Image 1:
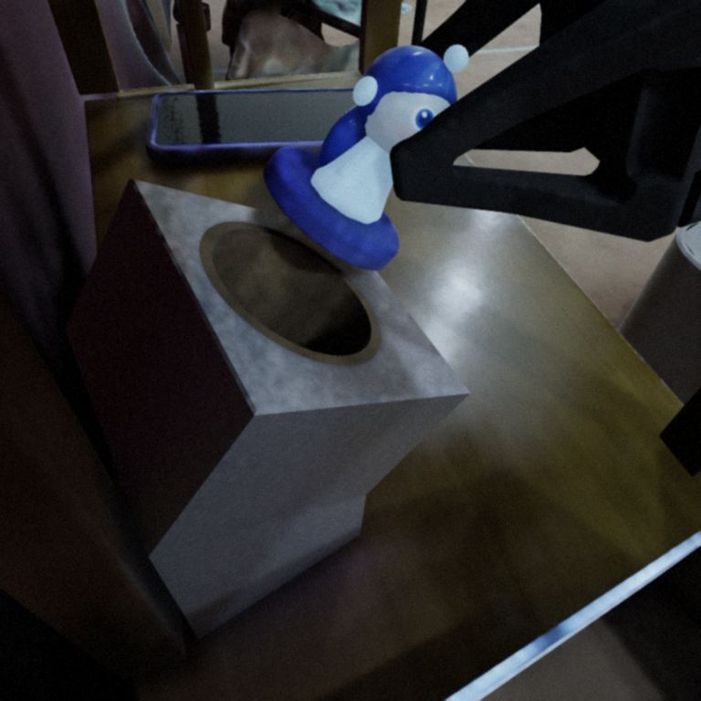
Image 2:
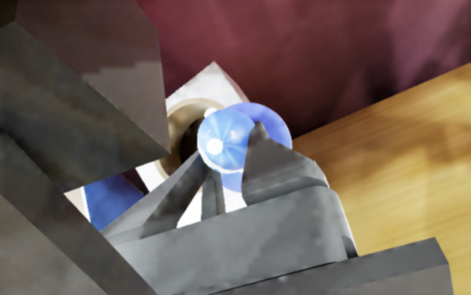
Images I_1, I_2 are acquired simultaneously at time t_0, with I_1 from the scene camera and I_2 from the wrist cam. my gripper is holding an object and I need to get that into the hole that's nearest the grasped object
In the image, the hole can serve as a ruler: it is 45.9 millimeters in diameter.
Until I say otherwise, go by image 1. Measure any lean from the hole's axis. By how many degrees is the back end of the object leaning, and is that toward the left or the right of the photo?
4.2°, toward the right.
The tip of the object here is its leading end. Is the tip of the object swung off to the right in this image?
No.
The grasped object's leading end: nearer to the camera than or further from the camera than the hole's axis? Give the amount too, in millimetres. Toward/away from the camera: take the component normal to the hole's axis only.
further, 32 mm
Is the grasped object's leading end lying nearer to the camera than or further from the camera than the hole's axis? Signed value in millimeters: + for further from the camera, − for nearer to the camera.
+32
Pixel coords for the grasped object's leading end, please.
(328, 216)
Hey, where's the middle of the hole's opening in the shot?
(296, 288)
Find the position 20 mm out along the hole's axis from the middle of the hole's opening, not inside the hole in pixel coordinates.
(338, 227)
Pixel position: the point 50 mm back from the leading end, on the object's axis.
(445, 66)
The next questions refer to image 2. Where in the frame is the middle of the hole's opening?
(195, 144)
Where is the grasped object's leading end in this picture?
(247, 148)
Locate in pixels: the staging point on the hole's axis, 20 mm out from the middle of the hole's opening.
(181, 140)
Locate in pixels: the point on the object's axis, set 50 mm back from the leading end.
(218, 144)
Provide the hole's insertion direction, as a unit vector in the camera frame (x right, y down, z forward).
[0.25, 0.10, 0.96]
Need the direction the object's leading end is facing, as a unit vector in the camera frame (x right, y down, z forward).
[0.26, 0.03, 0.97]
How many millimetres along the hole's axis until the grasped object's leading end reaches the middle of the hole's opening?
9 mm
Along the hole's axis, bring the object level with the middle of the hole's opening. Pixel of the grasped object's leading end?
(251, 149)
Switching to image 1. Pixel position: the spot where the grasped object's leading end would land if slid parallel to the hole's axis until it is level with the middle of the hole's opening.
(312, 240)
